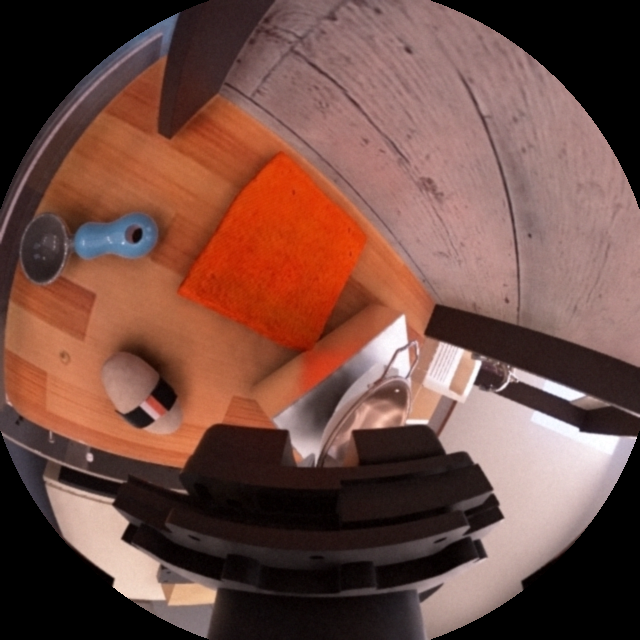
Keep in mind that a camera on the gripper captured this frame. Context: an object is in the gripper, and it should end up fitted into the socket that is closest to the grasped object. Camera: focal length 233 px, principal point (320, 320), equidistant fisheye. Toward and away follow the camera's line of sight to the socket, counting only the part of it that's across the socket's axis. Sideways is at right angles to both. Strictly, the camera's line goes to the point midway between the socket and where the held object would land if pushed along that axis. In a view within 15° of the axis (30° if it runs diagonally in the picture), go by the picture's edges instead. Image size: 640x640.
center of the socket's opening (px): (367, 410)
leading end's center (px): (343, 422)
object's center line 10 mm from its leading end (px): (352, 428)
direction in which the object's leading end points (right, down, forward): [-0.63, -0.21, 0.75]
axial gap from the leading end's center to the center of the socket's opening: 3.8 mm
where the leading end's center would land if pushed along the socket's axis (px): (340, 420)

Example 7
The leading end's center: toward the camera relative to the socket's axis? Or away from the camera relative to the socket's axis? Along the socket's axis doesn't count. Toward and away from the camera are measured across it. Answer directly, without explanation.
toward

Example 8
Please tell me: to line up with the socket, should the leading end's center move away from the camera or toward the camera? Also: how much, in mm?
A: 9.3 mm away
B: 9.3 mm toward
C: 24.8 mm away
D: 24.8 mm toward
C

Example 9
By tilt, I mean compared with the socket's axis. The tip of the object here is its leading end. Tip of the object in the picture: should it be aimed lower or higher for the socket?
higher

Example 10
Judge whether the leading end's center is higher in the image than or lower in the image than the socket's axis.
lower

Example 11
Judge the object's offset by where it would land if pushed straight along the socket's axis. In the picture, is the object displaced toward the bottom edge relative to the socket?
Yes

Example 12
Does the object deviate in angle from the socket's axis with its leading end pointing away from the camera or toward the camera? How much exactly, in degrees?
toward, 1.5°
